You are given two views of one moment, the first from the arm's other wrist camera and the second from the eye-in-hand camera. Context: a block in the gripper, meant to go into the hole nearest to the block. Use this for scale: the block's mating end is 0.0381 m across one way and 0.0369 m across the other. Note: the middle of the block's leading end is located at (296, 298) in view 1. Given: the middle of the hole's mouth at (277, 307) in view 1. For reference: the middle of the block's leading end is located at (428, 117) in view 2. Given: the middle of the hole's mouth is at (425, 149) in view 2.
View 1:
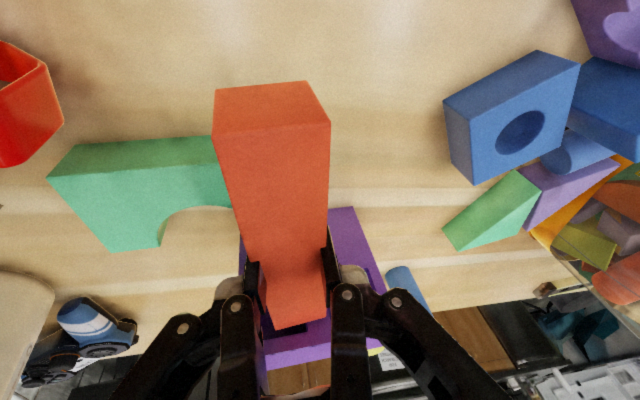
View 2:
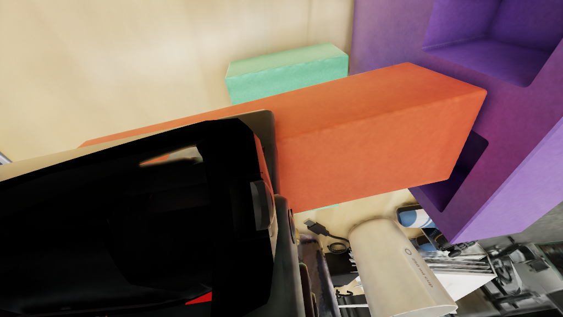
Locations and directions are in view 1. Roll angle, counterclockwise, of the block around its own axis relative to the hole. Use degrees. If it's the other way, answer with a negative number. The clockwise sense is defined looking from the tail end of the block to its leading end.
3.5
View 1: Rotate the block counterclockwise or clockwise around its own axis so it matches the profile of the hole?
Clockwise
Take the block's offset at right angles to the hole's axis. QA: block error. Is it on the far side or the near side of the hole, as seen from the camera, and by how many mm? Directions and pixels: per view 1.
Far side, 3.5 mm
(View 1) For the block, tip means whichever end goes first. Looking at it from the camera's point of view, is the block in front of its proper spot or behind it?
behind
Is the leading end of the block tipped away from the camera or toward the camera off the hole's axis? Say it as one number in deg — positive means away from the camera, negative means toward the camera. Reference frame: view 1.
1.3
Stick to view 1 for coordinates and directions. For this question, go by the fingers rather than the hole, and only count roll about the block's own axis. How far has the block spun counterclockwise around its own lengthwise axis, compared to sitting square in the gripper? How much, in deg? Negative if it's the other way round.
7.5
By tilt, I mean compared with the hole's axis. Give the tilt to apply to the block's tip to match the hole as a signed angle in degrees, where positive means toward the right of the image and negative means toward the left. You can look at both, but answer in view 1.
-1.9°
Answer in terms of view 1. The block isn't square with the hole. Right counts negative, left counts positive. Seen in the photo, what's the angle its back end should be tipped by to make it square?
-1.9°
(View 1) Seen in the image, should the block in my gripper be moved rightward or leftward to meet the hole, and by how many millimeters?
Leftward, 14.7 mm
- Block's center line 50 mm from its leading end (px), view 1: (291, 262)
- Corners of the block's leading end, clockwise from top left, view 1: (268, 281), (314, 270), (327, 317), (275, 331)
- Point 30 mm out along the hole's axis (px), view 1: (273, 286)
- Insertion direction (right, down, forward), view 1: [-0.03, 0.73, 0.68]
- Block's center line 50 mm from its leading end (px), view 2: (310, 145)
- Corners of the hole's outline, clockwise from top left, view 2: (409, 89), (491, 141), (441, 213), (391, 154)
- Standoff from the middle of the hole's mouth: 1.0 mm
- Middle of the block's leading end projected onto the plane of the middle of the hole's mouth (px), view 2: (430, 117)
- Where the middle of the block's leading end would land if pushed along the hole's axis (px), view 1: (296, 299)
